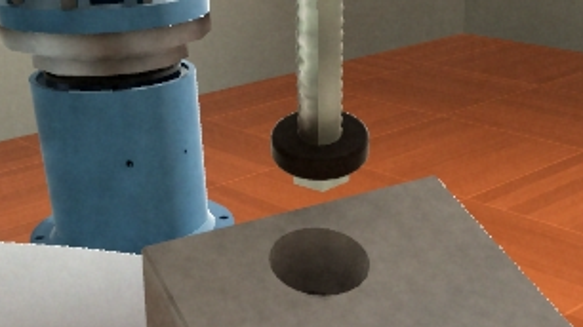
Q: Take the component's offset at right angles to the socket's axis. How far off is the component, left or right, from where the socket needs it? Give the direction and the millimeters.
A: 1.4 mm left
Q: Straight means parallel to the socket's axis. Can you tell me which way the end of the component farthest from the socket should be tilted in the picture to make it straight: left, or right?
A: Right
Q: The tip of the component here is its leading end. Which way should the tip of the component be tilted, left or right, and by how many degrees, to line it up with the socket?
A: Left, 6 degrees
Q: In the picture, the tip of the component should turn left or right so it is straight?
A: left
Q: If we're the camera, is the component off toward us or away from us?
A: away from us
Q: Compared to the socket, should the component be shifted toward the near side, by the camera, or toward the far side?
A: Toward the near side, 6.0 mm.
